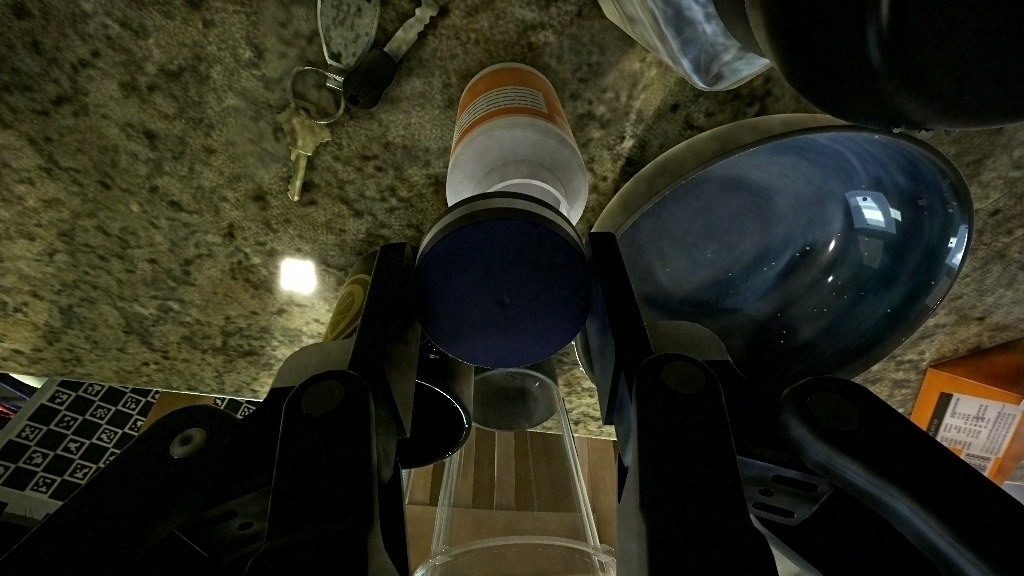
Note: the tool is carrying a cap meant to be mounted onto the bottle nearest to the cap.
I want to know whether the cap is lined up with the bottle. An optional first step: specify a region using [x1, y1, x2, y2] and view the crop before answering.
[330, 0, 730, 400]
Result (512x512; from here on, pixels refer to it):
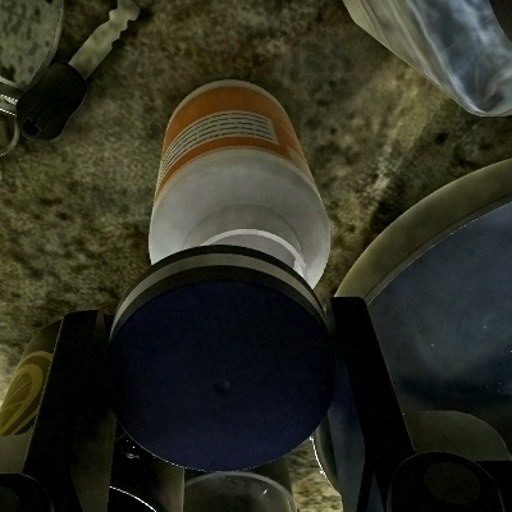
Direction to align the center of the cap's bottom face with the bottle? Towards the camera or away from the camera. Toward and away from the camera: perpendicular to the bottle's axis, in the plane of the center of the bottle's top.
Away
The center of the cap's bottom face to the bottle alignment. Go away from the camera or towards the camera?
Away
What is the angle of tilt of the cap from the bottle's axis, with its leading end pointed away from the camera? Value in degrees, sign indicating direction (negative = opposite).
6.3
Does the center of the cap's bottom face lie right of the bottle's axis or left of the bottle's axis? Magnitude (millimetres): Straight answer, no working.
6.0 mm left
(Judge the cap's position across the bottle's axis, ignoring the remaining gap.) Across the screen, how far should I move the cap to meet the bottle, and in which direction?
6.0 mm to the right
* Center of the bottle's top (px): (244, 288)
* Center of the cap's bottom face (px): (220, 346)
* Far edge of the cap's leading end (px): (227, 429)
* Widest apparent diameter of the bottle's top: 129 px
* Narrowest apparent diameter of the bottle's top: 111 px
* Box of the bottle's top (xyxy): [179, 228, 308, 340]
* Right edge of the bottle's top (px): (309, 283)
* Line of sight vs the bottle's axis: 31.4°
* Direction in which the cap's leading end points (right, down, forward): [-0.04, -0.54, 0.84]
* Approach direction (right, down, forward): [-0.04, -0.63, 0.77]
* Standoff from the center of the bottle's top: 35.9 mm
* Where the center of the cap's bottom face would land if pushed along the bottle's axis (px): (216, 254)
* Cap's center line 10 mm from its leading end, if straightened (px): (221, 380)
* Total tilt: 6.3°
